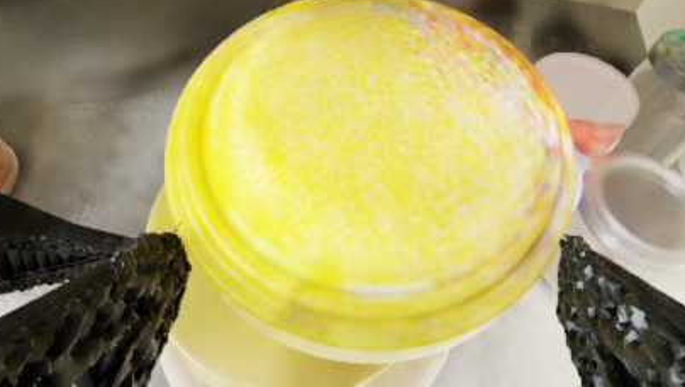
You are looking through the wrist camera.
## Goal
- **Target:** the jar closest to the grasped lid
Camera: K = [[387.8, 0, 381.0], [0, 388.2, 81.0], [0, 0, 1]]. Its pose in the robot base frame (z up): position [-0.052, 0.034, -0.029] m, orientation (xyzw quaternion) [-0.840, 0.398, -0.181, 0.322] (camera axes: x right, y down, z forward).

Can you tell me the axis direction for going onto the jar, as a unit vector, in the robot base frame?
[0.00, 0.00, -1.00]

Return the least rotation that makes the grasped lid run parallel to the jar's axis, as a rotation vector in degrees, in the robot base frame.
[-3, 2, 0]

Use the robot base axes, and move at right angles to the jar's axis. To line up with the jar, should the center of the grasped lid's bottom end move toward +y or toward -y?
+y

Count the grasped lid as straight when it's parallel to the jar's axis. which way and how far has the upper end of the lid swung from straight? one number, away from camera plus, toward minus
-4°

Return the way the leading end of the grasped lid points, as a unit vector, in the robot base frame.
[0.03, 0.06, -1.00]

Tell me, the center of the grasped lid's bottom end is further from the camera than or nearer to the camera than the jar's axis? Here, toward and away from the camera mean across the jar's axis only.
further

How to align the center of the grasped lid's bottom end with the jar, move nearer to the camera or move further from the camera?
nearer

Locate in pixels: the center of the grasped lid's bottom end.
[373, 144]

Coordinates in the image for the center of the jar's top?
[303, 202]

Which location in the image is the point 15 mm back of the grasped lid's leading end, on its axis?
[375, 119]

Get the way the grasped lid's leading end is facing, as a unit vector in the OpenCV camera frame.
[-0.07, 0.64, 0.77]

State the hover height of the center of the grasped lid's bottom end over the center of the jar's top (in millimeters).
22.5

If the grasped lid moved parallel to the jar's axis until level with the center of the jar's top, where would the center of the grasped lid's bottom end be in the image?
[371, 178]

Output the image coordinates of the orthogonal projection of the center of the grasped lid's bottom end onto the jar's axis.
[296, 169]
